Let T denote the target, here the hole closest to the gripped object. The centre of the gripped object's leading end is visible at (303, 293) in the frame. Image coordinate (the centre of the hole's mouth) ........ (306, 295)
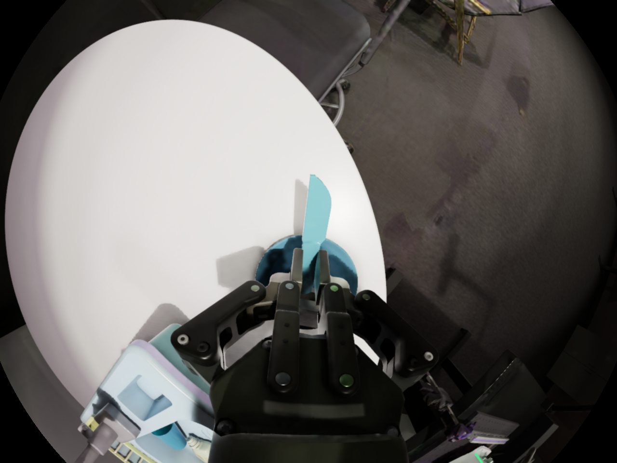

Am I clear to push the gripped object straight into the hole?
Not yet. Swing the gripped object's rear end 5.6° towards the camera, pivoting on its leading end. Turn it 11.4° clockwise, as seen from its rear end. Shift the gripped object 2.2 mm right. Then slide it straight in.
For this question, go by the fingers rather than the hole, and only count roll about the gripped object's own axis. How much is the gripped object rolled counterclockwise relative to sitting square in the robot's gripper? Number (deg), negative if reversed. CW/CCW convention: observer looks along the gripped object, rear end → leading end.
4.5
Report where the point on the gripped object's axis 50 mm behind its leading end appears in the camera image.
(310, 247)
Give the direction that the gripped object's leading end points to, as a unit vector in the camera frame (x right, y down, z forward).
[-0.11, 0.82, 0.55]
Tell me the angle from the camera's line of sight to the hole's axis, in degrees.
35.0°
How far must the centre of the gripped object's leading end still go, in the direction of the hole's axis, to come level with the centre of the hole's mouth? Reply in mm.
2.9 mm
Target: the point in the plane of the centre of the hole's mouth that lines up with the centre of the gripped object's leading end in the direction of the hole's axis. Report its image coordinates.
(303, 294)
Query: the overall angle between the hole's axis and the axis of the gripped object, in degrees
5.6°
